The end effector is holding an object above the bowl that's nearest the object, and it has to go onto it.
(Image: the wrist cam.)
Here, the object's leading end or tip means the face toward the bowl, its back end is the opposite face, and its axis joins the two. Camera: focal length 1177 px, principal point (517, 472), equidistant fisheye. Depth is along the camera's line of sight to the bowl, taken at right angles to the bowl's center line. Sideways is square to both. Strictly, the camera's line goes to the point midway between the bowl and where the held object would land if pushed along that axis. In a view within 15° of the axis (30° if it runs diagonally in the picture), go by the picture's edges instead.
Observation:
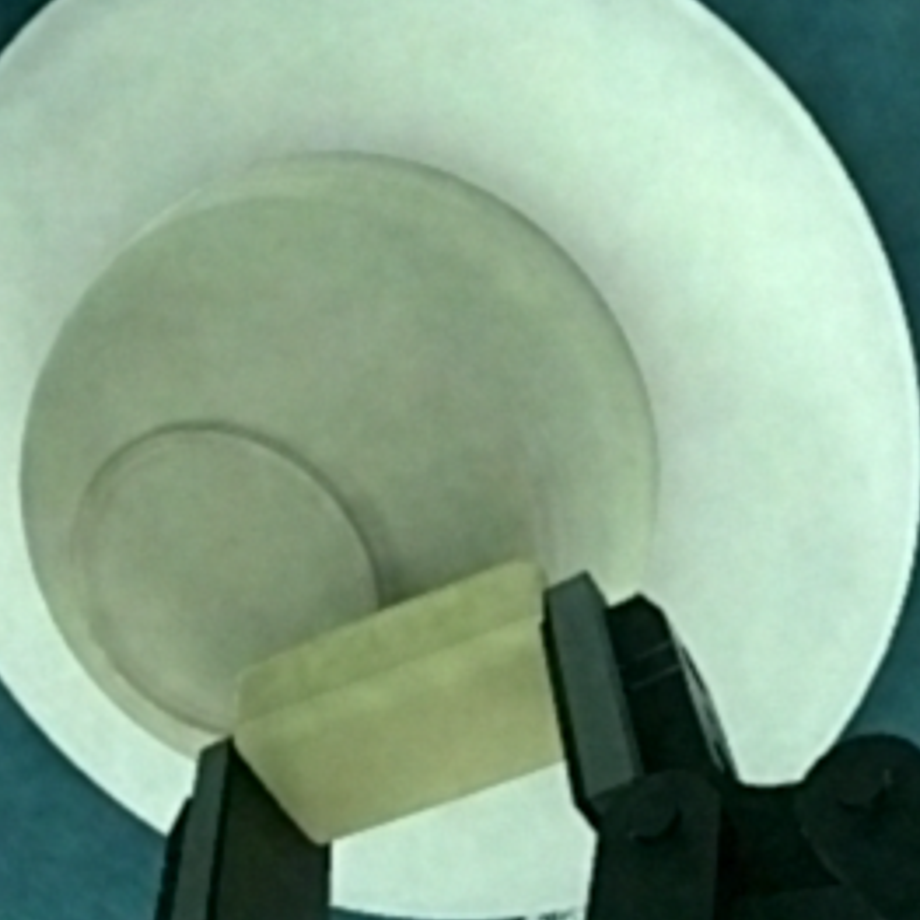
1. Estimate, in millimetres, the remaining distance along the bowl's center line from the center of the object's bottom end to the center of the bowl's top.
7.4 mm

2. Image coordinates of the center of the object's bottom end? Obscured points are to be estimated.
(414, 666)

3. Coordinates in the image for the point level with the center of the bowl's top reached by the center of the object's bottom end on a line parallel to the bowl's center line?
(429, 641)

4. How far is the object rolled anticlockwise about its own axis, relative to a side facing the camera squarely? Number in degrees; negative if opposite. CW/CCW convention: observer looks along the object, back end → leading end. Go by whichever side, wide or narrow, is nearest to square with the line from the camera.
21

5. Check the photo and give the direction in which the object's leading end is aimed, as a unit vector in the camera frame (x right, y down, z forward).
[-0.13, -0.56, 0.82]

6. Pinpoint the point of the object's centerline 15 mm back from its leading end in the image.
(423, 750)

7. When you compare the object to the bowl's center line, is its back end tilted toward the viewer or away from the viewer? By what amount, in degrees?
Away, 1 degree

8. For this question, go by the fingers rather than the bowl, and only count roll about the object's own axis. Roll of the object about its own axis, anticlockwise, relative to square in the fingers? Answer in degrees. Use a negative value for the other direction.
-6

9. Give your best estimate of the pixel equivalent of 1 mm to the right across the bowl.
6.9

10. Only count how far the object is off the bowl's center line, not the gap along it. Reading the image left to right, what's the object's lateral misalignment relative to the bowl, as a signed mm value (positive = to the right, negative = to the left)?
+27.4 mm

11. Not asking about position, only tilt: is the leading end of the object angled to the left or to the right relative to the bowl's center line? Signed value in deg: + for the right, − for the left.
-24

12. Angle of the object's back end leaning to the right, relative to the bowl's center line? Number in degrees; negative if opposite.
24
